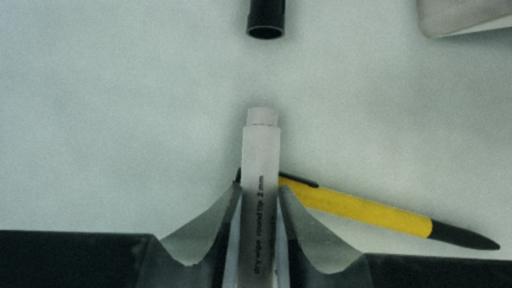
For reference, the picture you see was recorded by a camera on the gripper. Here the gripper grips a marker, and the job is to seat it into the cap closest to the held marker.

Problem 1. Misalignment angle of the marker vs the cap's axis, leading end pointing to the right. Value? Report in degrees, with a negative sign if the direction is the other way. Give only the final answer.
0
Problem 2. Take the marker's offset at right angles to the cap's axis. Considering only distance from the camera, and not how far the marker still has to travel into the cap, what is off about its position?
It is too far from the camera
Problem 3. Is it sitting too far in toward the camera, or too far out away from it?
Too far out away from it
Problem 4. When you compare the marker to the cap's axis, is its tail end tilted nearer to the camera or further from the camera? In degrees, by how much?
Nearer, 6°
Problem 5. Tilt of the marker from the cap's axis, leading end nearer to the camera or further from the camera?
Further
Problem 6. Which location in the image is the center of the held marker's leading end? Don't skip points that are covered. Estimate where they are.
[264, 98]
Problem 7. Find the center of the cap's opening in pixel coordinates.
[265, 33]
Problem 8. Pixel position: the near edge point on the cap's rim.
[265, 27]
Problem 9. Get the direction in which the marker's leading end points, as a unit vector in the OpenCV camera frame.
[0.05, -0.99, 0.13]
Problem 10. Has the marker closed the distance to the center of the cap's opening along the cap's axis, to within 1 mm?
No
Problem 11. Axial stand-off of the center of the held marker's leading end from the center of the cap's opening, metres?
0.0267 m
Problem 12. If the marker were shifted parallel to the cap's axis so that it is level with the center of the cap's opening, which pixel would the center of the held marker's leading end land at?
[266, 37]
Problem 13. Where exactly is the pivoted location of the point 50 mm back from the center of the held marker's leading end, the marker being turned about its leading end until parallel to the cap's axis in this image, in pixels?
[259, 215]
